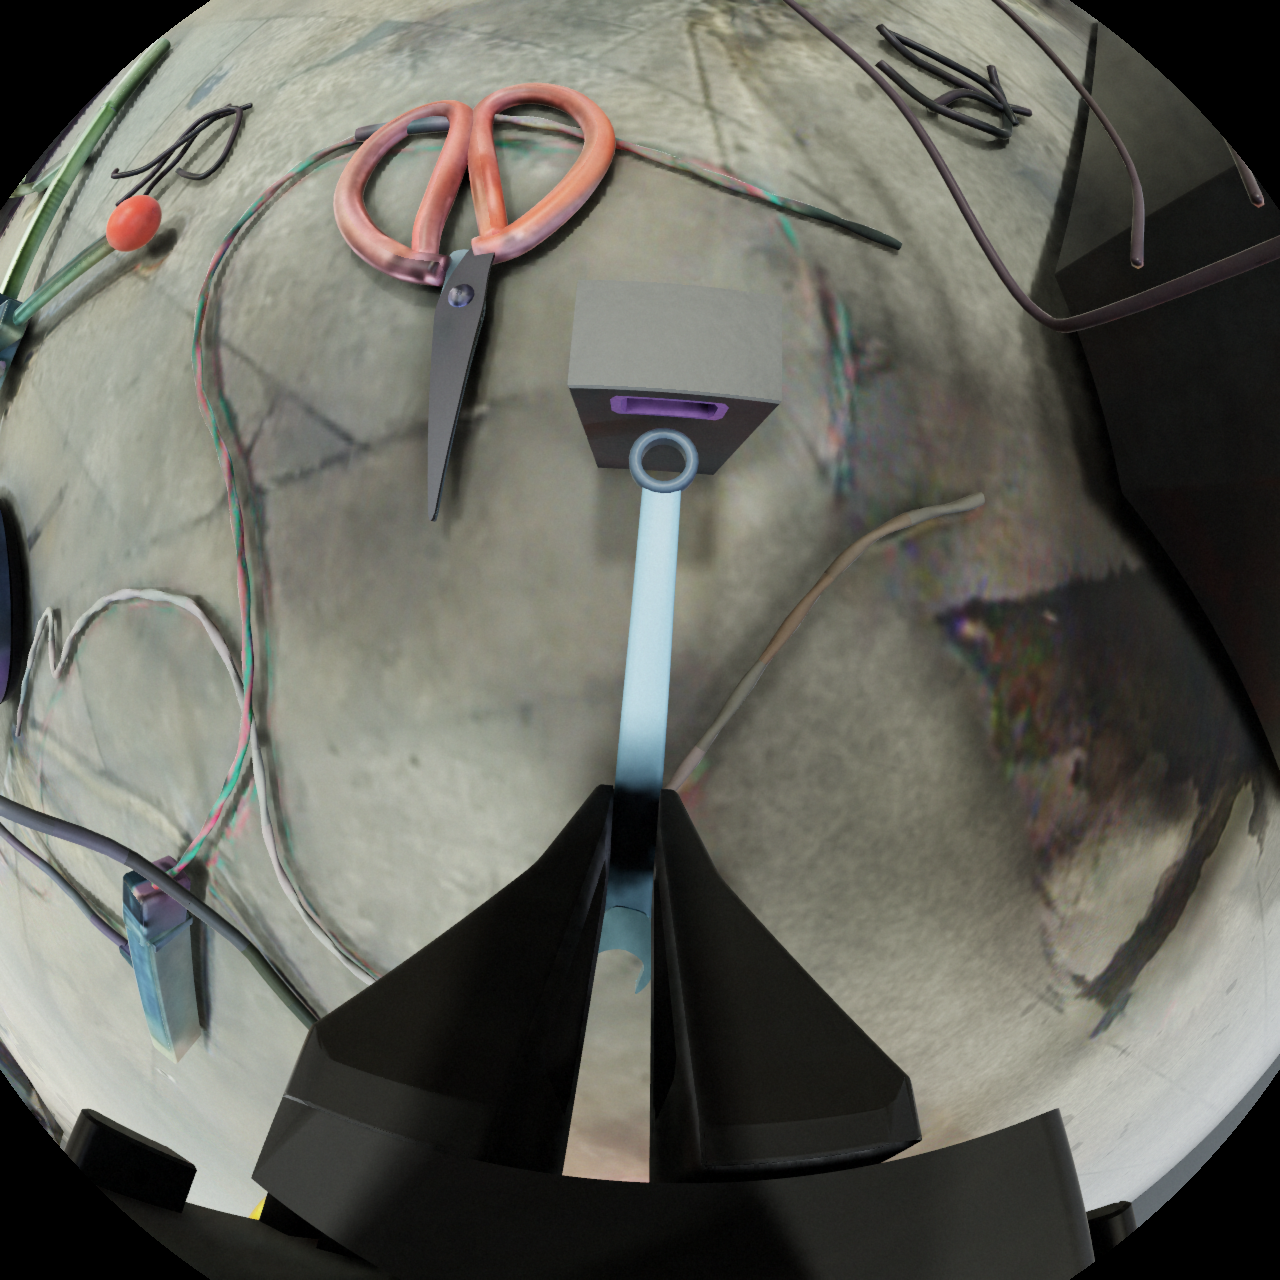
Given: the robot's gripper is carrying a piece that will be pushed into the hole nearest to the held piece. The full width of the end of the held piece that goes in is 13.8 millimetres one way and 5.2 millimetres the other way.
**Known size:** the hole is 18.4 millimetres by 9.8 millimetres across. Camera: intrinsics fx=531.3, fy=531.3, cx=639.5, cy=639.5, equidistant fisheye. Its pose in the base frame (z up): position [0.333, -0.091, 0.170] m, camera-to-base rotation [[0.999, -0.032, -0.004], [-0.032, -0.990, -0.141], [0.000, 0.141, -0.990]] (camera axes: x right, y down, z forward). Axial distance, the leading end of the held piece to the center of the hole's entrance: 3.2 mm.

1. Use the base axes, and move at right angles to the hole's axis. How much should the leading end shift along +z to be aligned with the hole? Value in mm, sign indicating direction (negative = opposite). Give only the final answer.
5.5
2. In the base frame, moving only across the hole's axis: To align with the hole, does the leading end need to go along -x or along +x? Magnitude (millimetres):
+x, 0.1 mm
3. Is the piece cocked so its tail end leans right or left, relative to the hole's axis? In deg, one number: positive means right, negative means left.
-1
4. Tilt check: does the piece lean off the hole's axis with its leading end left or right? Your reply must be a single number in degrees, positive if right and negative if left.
1
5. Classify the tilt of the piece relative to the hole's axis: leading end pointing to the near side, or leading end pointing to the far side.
Far side
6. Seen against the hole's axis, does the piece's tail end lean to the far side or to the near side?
Near side
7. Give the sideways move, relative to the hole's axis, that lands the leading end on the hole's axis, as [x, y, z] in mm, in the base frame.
[0.1, 0.0, 5.5]
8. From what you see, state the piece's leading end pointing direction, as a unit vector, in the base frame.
[0.11, 0.99, -0.11]
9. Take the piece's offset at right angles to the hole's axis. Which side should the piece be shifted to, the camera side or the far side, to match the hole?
The camera side, 5.5 mm.
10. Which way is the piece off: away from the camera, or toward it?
away
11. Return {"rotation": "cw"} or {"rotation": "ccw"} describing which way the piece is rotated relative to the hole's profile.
{"rotation": "ccw"}
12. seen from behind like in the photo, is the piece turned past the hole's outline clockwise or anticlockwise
anticlockwise
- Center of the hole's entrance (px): (668, 408)
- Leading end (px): (666, 430)
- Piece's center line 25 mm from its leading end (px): (656, 550)
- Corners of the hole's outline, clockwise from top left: (620, 397), (719, 404), (712, 418), (621, 412)
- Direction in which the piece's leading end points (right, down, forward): [0.08, -1.00, -0.04]
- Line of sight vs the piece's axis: 69°
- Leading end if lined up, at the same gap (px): (667, 423)
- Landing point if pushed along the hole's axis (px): (666, 415)
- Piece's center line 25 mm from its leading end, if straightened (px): (659, 551)
